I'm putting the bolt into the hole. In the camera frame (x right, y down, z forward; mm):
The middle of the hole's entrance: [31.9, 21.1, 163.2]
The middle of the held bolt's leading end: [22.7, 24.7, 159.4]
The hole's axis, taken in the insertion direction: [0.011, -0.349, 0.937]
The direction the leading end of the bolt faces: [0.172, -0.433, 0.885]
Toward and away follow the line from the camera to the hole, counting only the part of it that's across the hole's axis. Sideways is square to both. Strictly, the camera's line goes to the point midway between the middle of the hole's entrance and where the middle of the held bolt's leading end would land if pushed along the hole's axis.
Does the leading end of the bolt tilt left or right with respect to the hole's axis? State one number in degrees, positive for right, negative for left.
+11

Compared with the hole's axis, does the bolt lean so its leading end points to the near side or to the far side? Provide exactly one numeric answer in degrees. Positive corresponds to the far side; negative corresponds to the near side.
-2

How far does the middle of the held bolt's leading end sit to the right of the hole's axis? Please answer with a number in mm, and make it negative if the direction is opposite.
-9
